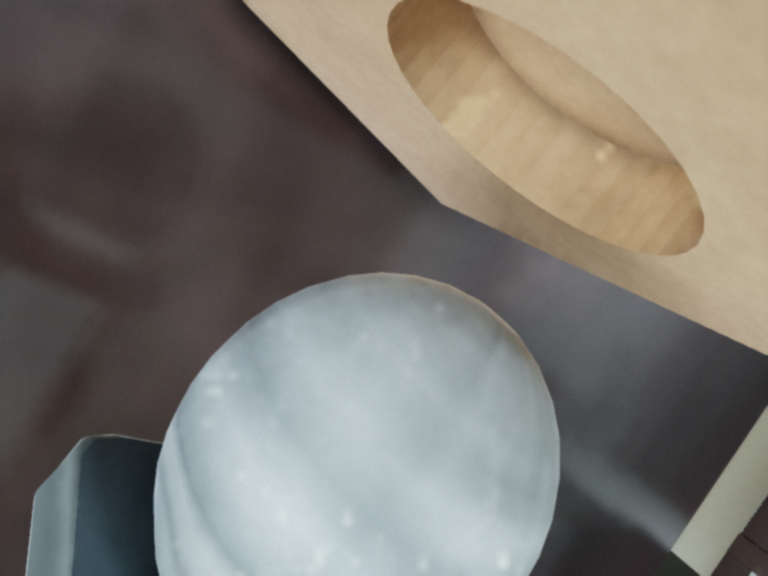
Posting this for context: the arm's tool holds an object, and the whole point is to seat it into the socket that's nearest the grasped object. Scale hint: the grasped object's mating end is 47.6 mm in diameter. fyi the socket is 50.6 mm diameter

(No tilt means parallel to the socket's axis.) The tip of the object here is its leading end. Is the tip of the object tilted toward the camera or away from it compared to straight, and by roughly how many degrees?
Toward the camera, 10°

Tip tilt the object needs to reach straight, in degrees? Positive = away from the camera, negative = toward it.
+10°

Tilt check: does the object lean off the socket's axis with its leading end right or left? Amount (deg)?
Right, 4°

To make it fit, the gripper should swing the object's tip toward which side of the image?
Left

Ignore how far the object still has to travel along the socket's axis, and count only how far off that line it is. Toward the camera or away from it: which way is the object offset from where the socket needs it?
Away

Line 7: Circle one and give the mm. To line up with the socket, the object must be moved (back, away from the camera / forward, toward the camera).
Forward, toward the camera, 2 mm

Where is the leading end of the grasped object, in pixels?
(498, 319)

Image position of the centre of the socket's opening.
(530, 140)

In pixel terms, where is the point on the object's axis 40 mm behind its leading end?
(318, 512)

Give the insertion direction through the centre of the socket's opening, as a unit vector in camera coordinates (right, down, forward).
[0.62, -0.78, 0.00]

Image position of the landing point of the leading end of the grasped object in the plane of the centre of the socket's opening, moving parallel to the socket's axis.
(596, 196)

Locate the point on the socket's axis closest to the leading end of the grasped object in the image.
(431, 264)
